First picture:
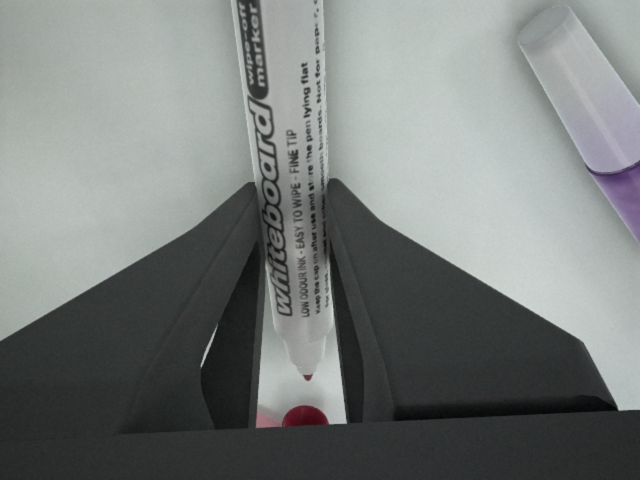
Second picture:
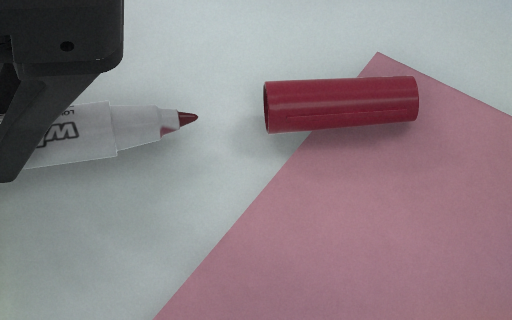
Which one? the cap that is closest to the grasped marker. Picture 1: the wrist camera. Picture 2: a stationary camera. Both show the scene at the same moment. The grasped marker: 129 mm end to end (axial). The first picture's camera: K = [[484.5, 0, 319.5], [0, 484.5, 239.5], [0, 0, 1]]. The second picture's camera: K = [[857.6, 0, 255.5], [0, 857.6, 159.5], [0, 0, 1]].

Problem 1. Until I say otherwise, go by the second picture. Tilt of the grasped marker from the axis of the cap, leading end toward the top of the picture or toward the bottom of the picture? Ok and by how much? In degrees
4° up

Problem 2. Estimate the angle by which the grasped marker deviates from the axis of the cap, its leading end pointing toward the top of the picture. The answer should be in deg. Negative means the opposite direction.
4

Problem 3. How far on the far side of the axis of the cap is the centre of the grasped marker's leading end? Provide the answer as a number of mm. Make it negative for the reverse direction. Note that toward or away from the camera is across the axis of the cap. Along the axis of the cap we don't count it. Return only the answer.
1

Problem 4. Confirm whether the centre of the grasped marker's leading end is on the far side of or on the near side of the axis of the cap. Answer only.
far side

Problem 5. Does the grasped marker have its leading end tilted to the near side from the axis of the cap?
no

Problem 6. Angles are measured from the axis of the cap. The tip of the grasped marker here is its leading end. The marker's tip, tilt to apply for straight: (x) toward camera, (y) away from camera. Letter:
x

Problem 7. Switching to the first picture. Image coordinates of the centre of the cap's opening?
(305, 425)

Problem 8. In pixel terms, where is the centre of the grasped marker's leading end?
(308, 380)

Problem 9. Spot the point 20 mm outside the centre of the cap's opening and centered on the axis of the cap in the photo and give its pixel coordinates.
(308, 385)

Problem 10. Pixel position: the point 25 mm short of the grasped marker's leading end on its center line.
(303, 322)

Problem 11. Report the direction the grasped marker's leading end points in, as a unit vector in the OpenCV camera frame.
[0.04, 0.81, 0.58]

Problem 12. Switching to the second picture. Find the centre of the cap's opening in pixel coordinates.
(265, 108)

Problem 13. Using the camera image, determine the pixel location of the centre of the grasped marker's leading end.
(199, 116)

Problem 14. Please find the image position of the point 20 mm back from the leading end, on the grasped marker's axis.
(130, 125)

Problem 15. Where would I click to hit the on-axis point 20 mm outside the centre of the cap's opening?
(197, 112)

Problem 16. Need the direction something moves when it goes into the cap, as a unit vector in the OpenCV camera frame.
[1.00, -0.07, 0.07]

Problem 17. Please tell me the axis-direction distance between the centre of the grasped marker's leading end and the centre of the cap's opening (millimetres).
20

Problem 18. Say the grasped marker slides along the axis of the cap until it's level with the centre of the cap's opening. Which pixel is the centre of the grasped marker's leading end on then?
(265, 112)

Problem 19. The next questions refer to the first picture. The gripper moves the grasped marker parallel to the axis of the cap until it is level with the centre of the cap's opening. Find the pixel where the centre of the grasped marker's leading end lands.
(305, 419)

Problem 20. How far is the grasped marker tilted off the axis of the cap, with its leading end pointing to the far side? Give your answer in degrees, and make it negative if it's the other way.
1
